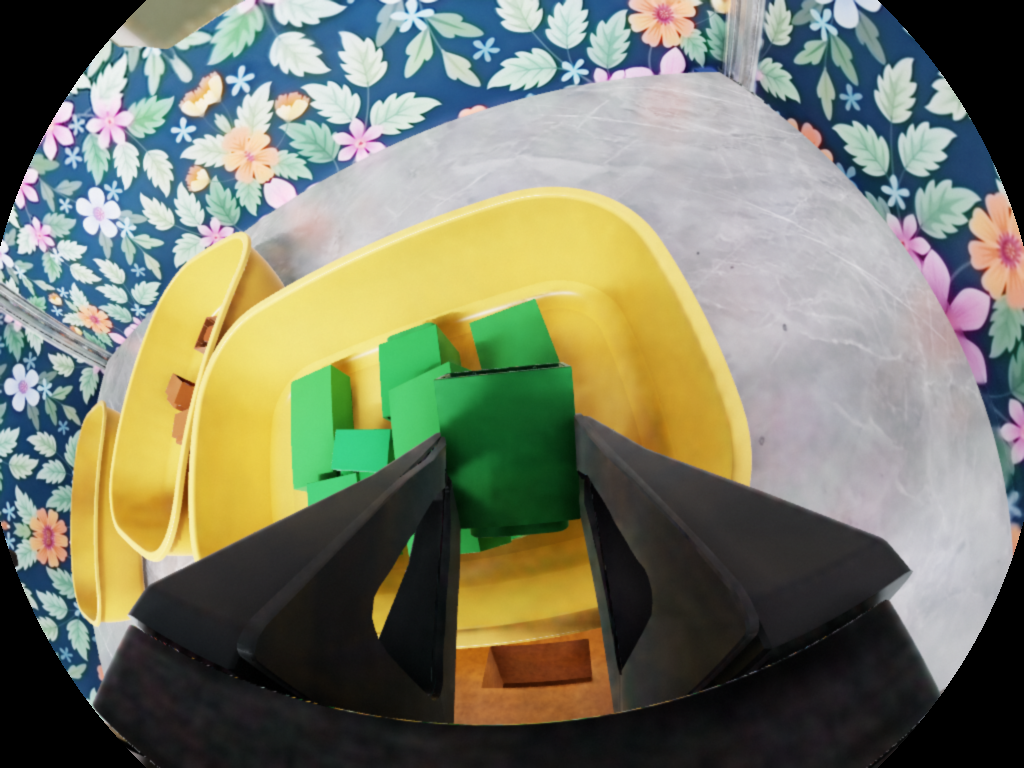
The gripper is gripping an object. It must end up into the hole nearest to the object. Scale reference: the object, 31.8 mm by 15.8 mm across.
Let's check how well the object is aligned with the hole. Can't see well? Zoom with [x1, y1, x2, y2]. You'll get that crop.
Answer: [330, 300, 780, 750]
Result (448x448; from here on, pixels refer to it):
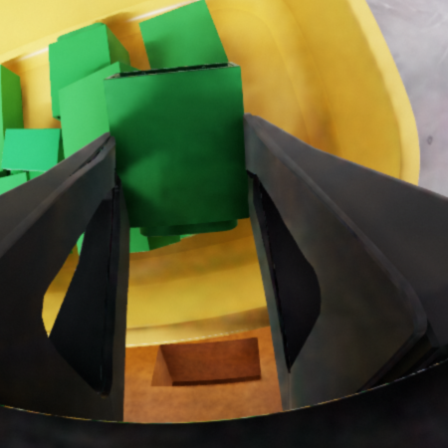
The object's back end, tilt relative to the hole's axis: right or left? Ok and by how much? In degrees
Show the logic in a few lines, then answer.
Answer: Leading end at (188, 225)
30 mm back along its center line: (177, 120)
If it were straight, that would be at (167, 122)
The difference has a component of 10.6 px right
At about 3.97 px/mm, that's 10.6 / 3.97 = 2.7 mm
Its back end leans asin(2.7 / 30) = 5° that way, so its leading end points left
Answer: 5 deg right
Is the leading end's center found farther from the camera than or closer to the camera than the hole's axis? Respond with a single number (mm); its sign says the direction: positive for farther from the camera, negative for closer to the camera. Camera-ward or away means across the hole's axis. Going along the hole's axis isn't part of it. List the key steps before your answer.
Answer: Leading end at (188, 225), hole at (206, 362)
Gap along the axis ≈ 57.2 mm
Pushed straight in, it lands at (217, 354)
Its miss has a component of 5.3 px farther from the camera
Scale that way ≈ 2.03 px/mm
Offset = 5.3 / 2.03 = 2.6 mm
Answer: 2.6
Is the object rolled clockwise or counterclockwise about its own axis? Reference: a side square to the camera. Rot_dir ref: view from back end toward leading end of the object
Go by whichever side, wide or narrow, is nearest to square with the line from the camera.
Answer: Clockwise
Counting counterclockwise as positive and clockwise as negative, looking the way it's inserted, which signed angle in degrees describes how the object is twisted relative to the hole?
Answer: 5°
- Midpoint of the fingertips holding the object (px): (180, 146)
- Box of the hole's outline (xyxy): [150, 336, 261, 386]
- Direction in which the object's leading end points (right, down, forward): [0.10, 0.99, 0.12]
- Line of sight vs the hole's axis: 39 deg
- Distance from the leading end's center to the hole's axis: 5.1 mm
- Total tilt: 5 deg
